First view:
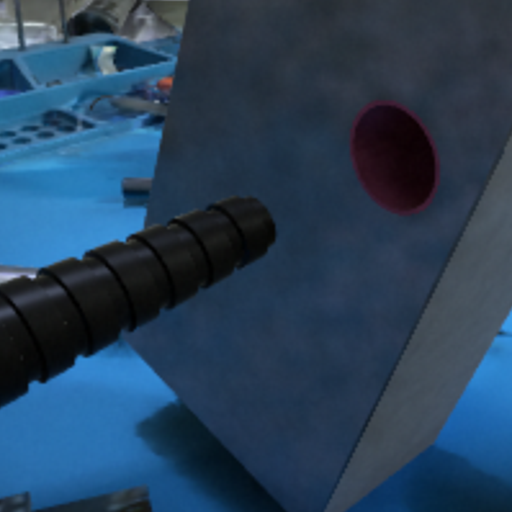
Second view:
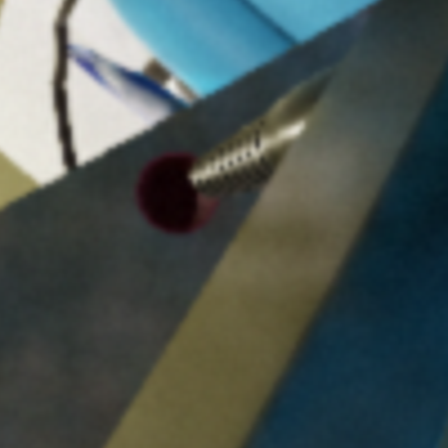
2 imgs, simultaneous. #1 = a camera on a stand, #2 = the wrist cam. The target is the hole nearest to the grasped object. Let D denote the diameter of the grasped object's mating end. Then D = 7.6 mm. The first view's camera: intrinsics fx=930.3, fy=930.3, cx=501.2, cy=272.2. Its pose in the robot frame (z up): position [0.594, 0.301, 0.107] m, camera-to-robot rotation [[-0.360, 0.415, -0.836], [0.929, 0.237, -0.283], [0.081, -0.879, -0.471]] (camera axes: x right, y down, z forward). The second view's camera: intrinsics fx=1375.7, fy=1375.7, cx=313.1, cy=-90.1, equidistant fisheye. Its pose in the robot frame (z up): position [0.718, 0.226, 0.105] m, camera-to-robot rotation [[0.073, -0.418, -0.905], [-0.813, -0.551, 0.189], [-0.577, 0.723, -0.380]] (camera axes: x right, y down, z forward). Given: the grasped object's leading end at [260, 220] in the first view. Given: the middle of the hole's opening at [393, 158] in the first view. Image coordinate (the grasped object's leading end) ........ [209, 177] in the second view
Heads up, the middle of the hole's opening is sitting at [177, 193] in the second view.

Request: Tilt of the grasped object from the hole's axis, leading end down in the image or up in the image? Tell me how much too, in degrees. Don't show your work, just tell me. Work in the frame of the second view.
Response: down, 3°
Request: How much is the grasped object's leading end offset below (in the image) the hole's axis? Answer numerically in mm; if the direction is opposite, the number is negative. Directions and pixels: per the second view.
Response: -0.8
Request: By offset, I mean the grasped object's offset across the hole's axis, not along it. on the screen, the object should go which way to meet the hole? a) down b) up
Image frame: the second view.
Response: a
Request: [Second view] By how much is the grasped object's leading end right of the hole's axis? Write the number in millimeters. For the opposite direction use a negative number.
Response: +1.4
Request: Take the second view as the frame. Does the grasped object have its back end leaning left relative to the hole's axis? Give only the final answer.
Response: no
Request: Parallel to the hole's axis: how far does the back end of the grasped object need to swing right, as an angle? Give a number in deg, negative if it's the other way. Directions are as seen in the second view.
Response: -7
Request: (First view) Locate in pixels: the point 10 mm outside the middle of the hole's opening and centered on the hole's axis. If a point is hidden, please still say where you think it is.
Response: [328, 183]
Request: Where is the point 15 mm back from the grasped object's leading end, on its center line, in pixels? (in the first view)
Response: [119, 287]
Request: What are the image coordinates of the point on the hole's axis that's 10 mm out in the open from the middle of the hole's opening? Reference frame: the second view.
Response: [189, 187]
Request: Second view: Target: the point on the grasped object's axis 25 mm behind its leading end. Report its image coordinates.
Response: [271, 151]
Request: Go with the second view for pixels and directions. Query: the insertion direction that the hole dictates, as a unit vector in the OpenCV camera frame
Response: [-0.27, 0.27, 0.92]
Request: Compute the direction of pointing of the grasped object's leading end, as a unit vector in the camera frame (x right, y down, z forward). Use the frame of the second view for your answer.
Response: [-0.38, 0.31, 0.87]
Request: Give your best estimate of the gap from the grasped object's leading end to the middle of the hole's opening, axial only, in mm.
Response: 18.7 mm
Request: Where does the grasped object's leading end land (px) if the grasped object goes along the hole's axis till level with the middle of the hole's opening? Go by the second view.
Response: [186, 188]
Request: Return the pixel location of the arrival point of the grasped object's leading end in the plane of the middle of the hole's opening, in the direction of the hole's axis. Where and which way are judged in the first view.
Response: [388, 169]
